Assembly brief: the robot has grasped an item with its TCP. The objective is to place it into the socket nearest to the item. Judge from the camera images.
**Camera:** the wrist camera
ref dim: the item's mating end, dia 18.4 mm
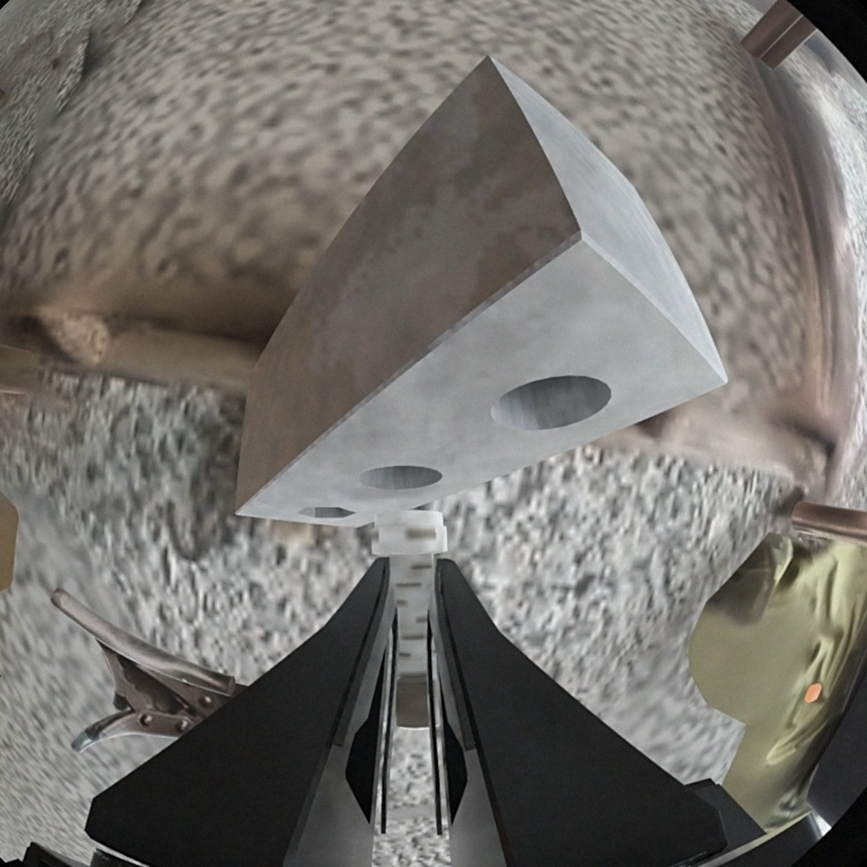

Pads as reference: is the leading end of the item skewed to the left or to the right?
left

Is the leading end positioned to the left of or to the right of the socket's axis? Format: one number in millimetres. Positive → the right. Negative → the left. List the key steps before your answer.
Leading end at [408, 512], socket at [400, 478]
Gap along the axis ≈ 7.1 mm
Pushed straight in, it lands at [406, 485]
Its miss has a component of 6.3 px to the right
Scale that way ≈ 4.05 px/mm
Offset = 6.3 / 4.05 = 1.6 mm
Final answer: 1.6

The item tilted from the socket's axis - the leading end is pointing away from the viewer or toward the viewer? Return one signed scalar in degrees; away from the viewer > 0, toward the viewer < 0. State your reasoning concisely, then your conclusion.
If it were straight, the item would be seen about 79° from end-on
It's seen about 83° from end-on
Its tail end leans 83 - 79 = 4° away from the viewer, so its leading end points toward the viewer
Final answer: -4

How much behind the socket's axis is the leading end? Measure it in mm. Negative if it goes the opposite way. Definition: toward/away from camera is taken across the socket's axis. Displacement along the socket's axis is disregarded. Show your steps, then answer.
Leading end at [408, 512], socket at [400, 478]
Gap along the axis ≈ 7.1 mm
Pushed straight in, it lands at [406, 485]
Its miss has a component of 7.3 px away from the viewer
Scale that way ≈ 1.09 px/mm
Offset = 7.3 / 1.09 = 6.7 mm
Final answer: 6.7
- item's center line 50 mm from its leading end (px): [417, 707]
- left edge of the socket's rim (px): [358, 480]
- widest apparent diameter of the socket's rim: 85 px
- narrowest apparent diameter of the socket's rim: 24 px
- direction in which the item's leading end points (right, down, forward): [-0.05, -0.95, 0.31]
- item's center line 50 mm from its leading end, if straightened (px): [419, 711]
